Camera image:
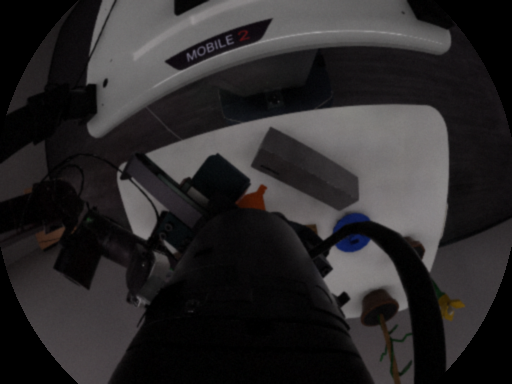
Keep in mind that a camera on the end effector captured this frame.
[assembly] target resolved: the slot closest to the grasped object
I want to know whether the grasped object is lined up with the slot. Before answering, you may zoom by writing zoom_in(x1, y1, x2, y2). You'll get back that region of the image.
zoom_in(210, 140, 310, 240)
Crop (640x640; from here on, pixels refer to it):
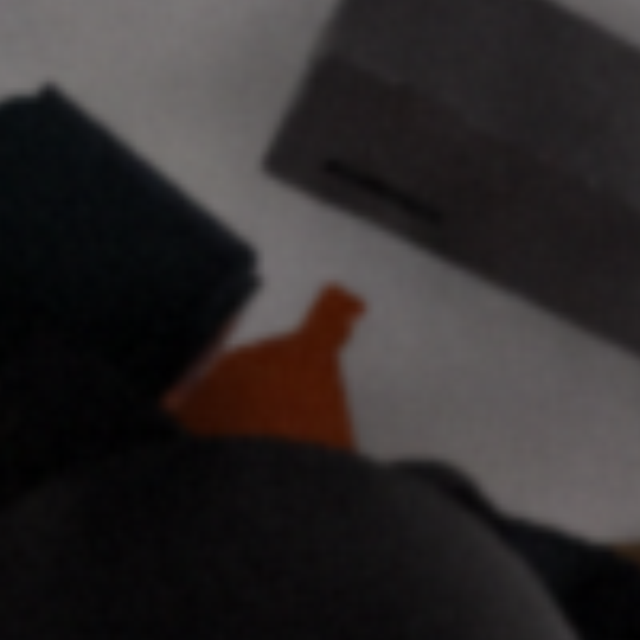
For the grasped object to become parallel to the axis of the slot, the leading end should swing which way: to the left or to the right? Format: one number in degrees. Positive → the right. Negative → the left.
-10
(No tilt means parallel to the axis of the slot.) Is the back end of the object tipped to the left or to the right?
left
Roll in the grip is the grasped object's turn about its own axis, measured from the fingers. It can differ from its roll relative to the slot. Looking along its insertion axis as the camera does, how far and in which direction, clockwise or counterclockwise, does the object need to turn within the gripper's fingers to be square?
It needs to turn 12° clockwise in the fingers.
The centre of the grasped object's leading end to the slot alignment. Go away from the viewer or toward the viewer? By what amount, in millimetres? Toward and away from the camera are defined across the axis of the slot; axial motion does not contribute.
Toward, 1.6 mm
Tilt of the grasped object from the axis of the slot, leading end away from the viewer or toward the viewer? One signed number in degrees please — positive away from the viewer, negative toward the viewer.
3
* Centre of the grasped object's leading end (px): (346, 295)
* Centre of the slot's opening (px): (383, 191)
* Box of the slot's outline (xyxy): [321, 157, 444, 224]
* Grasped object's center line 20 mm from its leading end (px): (293, 381)
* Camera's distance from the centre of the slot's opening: 21.0 cm
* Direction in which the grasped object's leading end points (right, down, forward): [0.45, -0.71, 0.54]
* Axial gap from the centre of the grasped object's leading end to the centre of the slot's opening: 22.9 mm
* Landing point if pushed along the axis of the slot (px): (381, 196)
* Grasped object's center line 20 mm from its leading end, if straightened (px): (312, 392)
